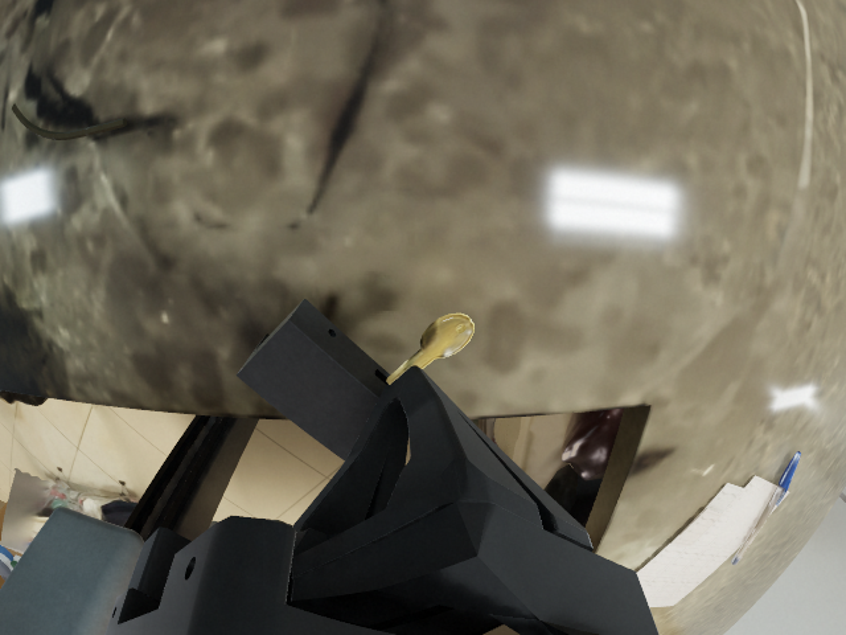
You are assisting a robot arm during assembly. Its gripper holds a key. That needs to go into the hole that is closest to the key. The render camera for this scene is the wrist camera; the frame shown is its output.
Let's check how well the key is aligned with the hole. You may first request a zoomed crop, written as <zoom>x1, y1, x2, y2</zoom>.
<zoom>310, 260, 480, 430</zoom>
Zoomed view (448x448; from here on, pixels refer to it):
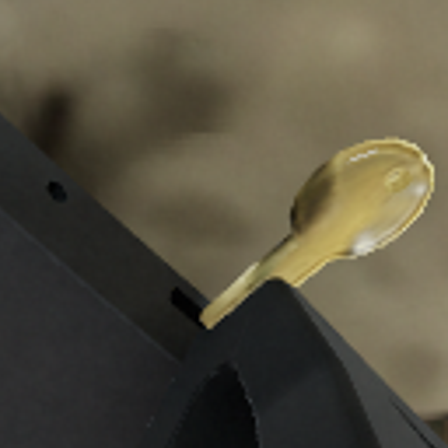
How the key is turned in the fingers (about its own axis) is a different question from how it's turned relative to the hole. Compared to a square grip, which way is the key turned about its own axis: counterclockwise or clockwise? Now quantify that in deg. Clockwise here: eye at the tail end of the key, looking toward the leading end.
counterclockwise, 26°
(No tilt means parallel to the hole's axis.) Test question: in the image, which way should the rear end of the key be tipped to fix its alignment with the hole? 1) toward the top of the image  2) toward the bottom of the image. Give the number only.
2
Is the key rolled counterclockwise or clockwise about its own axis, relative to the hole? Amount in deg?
counterclockwise, 32°
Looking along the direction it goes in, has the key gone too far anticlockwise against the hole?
Yes
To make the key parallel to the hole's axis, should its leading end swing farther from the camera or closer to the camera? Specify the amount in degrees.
farther, 9°
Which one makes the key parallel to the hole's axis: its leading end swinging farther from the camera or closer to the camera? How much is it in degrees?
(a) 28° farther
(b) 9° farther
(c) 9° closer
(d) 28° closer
b
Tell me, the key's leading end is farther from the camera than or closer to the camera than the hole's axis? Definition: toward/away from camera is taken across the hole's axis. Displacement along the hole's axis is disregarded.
closer
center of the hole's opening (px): (211,327)
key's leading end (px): (215,328)
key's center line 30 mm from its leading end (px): (390,176)
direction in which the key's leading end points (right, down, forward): [-0.71, 0.65, 0.27]
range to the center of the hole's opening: 14.3 cm
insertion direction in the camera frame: [-0.72, 0.55, 0.43]
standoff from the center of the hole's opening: 4.0 mm
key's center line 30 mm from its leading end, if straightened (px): (395,204)
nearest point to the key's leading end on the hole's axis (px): (232,312)
